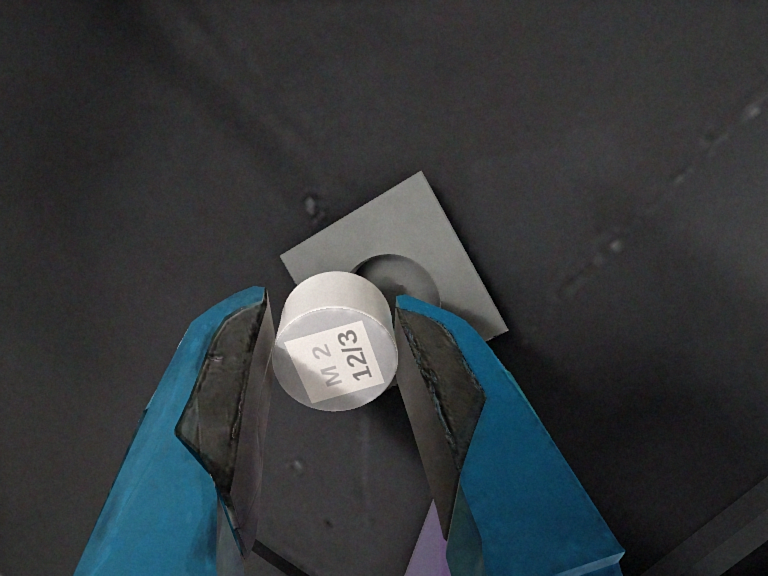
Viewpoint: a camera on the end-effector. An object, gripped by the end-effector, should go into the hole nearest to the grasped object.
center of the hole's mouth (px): (388, 305)
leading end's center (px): (337, 321)
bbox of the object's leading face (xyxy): [282, 271, 390, 366]
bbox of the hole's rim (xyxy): [338, 254, 440, 355]
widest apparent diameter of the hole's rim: 103 px
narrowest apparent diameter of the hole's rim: 100 px
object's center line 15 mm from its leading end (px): (336, 342)
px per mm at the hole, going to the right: 2.3
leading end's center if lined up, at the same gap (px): (382, 314)
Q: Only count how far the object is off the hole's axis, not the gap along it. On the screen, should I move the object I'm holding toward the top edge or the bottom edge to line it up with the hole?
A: top
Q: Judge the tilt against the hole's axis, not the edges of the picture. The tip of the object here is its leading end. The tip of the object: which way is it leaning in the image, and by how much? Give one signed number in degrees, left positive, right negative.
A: 14°
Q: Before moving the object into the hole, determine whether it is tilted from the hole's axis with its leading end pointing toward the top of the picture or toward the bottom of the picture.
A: up
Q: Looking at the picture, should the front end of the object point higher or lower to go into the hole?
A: lower
